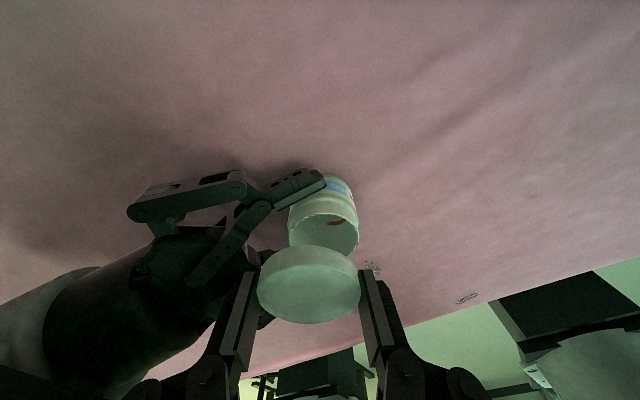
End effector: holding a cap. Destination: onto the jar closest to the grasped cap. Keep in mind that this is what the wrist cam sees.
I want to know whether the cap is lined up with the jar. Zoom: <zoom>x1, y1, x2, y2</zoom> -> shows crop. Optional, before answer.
<zoom>210, 200, 380, 370</zoom>
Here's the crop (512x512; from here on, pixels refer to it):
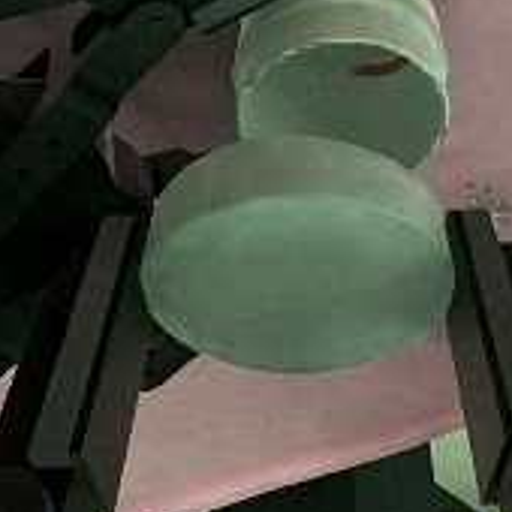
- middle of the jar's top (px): (340, 122)
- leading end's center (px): (298, 231)
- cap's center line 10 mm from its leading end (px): (297, 280)
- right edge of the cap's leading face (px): (441, 230)
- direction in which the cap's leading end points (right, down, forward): [-0.02, -0.56, 0.83]
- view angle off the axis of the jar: 44.8°
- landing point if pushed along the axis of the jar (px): (301, 147)
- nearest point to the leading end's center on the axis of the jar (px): (343, 206)
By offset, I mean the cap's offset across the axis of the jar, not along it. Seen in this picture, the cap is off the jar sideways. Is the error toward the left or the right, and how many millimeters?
Toward the left, 9 mm
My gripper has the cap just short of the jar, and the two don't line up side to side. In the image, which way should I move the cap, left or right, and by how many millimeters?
Right, 9 mm
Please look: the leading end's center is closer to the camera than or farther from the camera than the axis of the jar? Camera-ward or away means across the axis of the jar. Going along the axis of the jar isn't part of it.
farther
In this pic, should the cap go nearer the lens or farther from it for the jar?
Nearer
